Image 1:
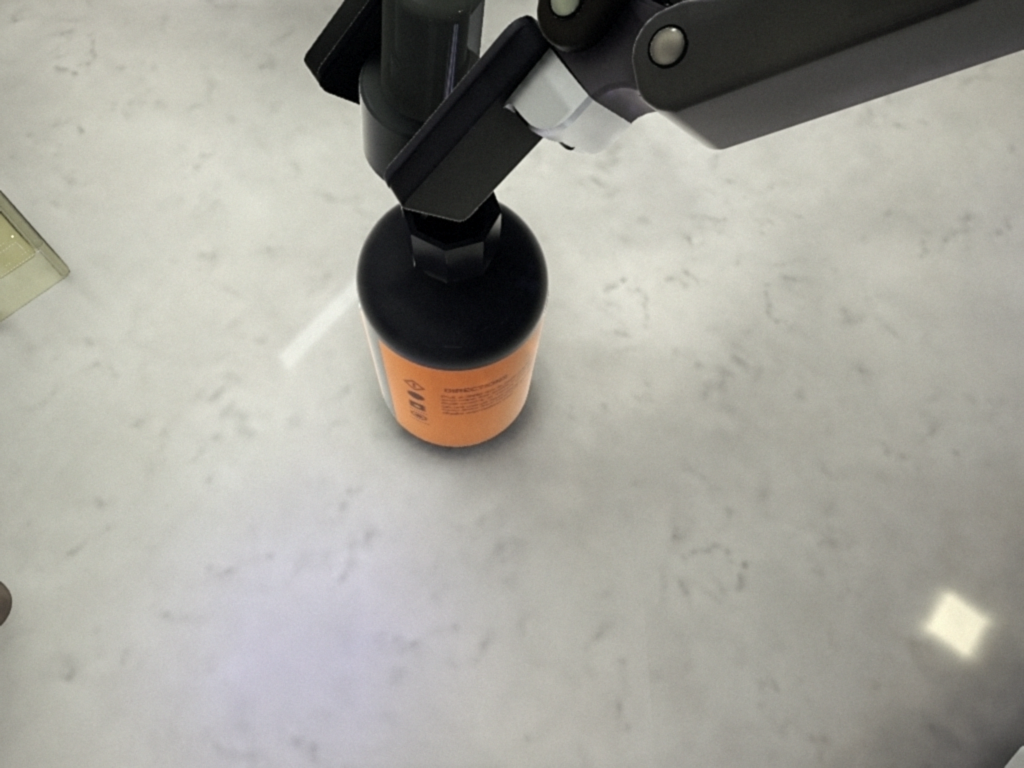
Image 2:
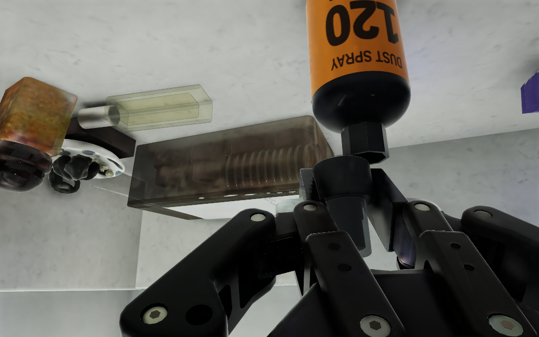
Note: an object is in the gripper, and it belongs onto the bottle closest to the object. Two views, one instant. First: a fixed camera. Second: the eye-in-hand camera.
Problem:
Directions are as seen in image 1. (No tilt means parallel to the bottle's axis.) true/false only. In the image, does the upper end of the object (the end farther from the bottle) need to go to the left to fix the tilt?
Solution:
true

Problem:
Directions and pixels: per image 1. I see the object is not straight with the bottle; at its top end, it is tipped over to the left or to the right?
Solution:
It is tipped to the right.

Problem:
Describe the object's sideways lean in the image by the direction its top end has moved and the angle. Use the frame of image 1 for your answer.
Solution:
Right, 5°

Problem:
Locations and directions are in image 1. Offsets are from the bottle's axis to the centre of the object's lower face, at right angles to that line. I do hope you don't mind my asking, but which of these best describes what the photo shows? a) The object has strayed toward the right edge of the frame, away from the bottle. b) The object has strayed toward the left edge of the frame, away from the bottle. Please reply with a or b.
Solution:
b

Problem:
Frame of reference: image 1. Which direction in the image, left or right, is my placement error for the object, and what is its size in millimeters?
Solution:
Left, 4.5 mm

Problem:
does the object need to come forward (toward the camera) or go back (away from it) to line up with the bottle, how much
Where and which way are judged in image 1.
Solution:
forward, 11.8 mm

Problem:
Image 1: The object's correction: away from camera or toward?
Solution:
Toward the camera.

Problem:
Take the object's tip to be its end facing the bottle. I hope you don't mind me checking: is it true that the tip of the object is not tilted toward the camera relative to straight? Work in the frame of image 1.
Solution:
No

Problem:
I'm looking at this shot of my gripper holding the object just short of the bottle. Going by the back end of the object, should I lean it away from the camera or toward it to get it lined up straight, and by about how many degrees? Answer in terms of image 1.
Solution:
Toward the camera, 2°

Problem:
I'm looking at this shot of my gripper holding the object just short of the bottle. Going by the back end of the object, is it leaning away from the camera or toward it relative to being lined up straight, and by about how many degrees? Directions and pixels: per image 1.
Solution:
Away from the camera, 2°
